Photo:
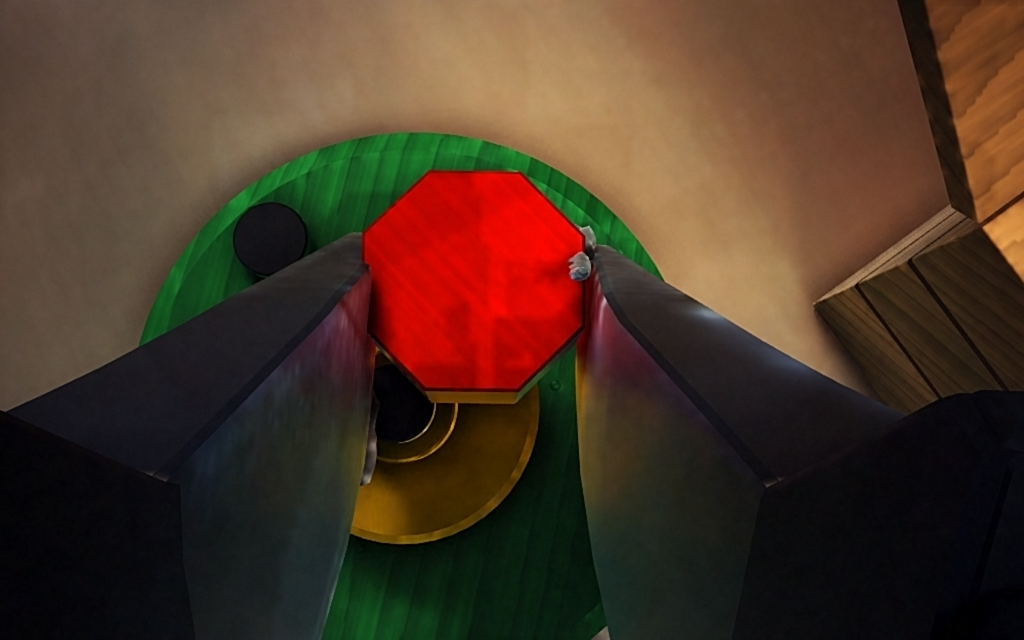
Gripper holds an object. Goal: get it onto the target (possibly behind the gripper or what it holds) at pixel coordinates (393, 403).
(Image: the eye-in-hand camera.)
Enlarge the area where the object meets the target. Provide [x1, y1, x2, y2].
[220, 110, 700, 590]
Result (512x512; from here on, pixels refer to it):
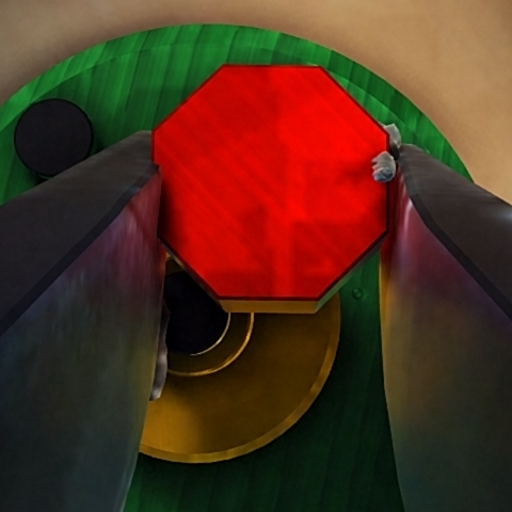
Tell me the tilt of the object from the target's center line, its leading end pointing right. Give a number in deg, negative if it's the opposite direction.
-0.9
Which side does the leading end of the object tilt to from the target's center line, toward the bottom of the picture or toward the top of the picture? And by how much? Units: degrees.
2.2° down
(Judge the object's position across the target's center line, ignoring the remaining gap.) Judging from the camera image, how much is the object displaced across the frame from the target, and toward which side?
8 mm toward the right
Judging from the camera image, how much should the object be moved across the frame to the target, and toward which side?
8 mm toward the left
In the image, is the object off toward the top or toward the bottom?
Top
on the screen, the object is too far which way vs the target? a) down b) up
b
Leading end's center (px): (271, 207)
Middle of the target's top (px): (185, 312)
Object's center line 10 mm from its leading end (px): (270, 190)
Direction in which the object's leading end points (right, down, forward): [-0.02, 0.14, 0.99]
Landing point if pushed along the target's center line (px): (271, 208)
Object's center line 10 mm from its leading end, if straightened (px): (268, 194)
